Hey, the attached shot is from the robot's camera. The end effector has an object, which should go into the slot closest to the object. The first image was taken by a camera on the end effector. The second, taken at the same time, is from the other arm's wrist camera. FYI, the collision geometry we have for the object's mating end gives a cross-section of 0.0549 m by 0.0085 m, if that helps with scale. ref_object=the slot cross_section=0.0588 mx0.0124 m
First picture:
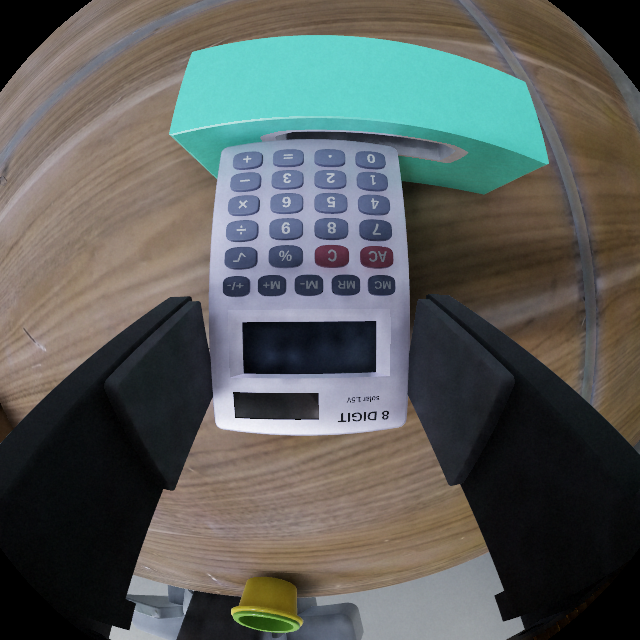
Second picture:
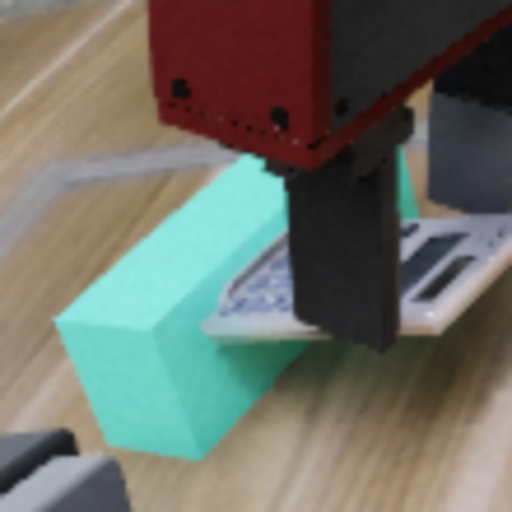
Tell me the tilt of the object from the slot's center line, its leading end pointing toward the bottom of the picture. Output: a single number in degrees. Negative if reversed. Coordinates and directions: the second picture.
7
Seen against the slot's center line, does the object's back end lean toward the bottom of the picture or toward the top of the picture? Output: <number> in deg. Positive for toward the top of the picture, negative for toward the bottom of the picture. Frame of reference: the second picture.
7
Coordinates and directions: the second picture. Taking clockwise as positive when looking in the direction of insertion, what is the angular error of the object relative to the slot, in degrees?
2°
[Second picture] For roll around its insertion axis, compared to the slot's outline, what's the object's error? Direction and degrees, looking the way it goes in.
Clockwise 2°
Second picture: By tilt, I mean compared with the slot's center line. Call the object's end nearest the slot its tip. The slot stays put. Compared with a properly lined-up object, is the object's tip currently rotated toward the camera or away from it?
The tip is rotated 4° away from the camera.
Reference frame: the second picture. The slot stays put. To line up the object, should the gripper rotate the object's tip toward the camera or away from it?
Rotate the tip 4° toward the camera.
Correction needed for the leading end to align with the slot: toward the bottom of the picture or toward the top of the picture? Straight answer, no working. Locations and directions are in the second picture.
Up
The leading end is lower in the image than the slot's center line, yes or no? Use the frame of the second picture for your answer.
Yes
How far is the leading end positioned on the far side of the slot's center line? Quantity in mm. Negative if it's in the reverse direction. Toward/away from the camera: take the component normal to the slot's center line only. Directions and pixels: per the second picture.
-16
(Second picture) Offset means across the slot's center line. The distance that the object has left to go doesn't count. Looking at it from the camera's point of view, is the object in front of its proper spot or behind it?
front
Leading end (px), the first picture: [309, 143]
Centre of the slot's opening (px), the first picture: [368, 143]
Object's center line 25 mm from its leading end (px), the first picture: [308, 213]
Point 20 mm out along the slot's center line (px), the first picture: [370, 198]
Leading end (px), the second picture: [255, 284]
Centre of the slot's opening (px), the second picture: [288, 252]
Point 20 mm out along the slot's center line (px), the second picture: [339, 256]
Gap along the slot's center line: 2 mm
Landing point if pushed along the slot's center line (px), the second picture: [251, 284]
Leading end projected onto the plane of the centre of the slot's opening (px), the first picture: [309, 139]
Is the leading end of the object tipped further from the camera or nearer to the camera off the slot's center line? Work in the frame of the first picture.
Further
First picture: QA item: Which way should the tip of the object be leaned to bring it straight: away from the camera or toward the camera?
The tip should be leaned 8° toward the camera.
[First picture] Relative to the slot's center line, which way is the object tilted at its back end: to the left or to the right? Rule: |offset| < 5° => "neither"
neither
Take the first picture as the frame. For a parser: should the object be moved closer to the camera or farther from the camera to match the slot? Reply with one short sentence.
It should be moved farther from the camera.
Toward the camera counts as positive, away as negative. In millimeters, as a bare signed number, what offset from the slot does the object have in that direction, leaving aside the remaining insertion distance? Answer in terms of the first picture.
2
